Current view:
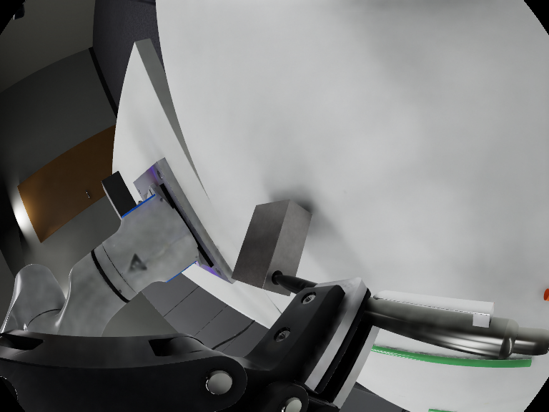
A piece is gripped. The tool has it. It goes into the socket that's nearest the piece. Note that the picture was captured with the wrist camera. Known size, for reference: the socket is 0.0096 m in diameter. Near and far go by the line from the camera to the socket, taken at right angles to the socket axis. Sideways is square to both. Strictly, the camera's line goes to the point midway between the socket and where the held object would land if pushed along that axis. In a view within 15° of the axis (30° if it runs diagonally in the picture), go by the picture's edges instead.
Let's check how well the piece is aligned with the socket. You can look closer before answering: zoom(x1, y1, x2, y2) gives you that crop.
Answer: zoom(240, 230, 340, 330)
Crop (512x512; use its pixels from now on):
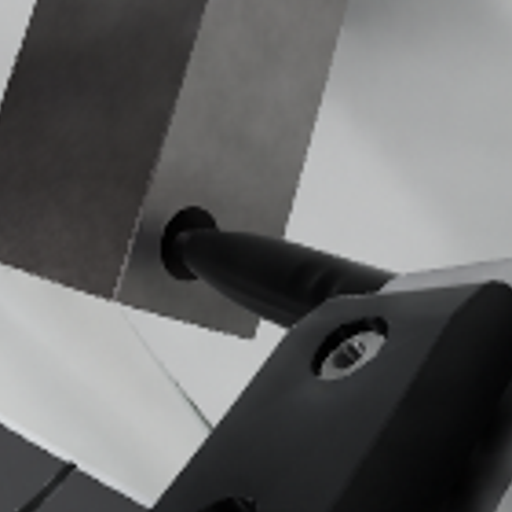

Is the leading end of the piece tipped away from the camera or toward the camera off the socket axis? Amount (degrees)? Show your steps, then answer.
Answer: Leading end at (185, 244)
30 mm back along its center line: (299, 288)
If it were straight, that would be at (368, 283)
The difference has a component of 56.7 px toward the camera
At about 6.47 px/mm, that's 56.7 / 6.47 = 8.8 mm
Its rear end leans asin(8.8 / 30) = 17° that way, so its leading end points away from the camera
Final answer: 17° away

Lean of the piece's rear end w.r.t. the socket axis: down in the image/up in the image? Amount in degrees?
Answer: 4° down

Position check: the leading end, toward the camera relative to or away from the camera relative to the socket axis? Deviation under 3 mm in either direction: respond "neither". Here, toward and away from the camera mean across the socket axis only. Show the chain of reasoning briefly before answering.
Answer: Leading end at (185, 244), socket at (190, 244)
Gap along the axis ≈ 1.3 mm
Pushed straight in, it lands at (178, 243)
Its miss has a component of 11.7 px toward the camera
Scale that way ≈ 6.07 px/mm
Offset = 11.7 / 6.07 = 1.9 mm
Final answer: neither
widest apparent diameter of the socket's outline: 76 px
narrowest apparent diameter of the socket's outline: 57 px
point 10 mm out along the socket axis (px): (244, 256)
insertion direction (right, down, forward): [-0.63, 0.10, 0.77]
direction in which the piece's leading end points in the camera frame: [-0.37, 0.15, 0.92]
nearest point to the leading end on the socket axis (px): (197, 245)
